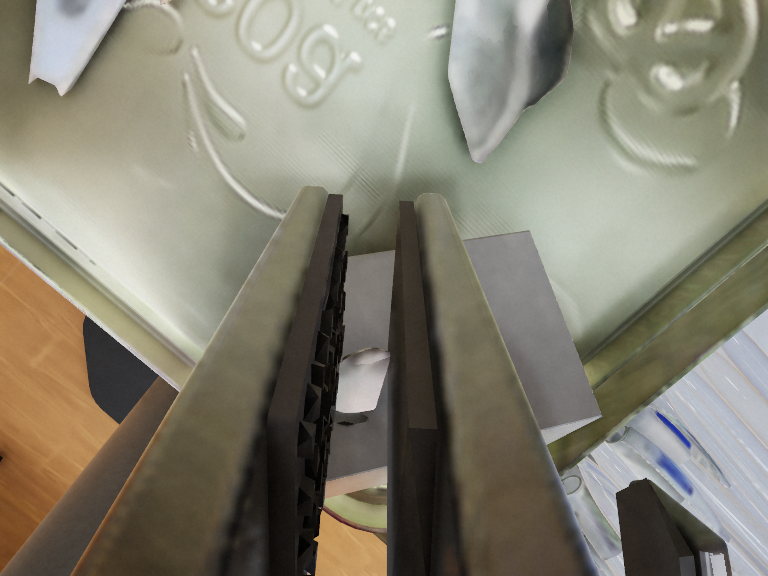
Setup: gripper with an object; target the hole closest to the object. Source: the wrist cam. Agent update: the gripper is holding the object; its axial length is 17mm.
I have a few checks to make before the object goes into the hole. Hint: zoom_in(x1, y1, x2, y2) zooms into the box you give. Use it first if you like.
zoom_in(200, 280, 430, 510)
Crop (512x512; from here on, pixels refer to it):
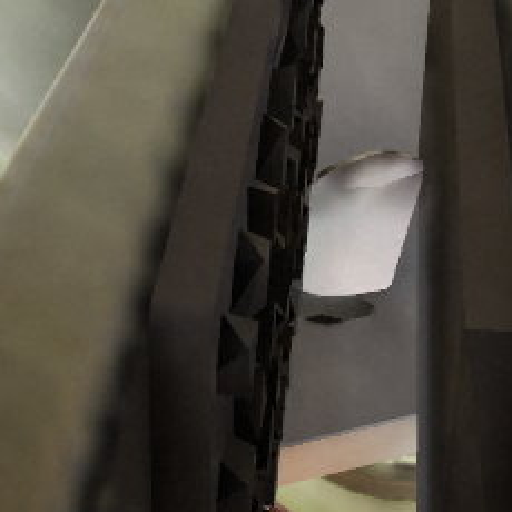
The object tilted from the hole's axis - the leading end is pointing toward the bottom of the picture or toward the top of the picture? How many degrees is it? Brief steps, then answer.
Leading end at (336, 289)
10 mm back along its center line: (358, 216)
If it were straight, that would be at (354, 249)
The difference has a component of 35.1 px toward the top of the picture
At about 15.05 px/mm, that's 35.1 / 15.05 = 2.3 mm
Its back end leans asin(2.3 / 10) = 13° that way, so its leading end points toward the bottom of the picture
Answer: 13° down
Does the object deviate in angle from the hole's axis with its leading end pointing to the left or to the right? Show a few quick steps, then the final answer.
Leading end at (336, 289)
10 mm back along its center line: (358, 216)
If it were straight, that would be at (354, 249)
The difference has a component of 4.4 px to the right
At about 15.44 px/mm, that's 4.4 / 15.44 = 0.3 mm
Its back end leans asin(0.3 / 10) = 2° that way, so its leading end points to the left
Answer: left
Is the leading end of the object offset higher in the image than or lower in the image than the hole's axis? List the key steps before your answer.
Leading end at (336, 289), hole at (329, 306)
Gap along the axis ≈ 30.2 mm
Pushed straight in, it lands at (299, 373)
Its miss has a component of 68.2 px toward the bottom of the picture
Scale that way ≈ 11.02 px/mm
Offset = 68.2 / 11.02 = 6.2 mm
Answer: lower
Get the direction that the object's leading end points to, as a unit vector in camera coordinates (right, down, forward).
[-0.18, 0.62, 0.76]
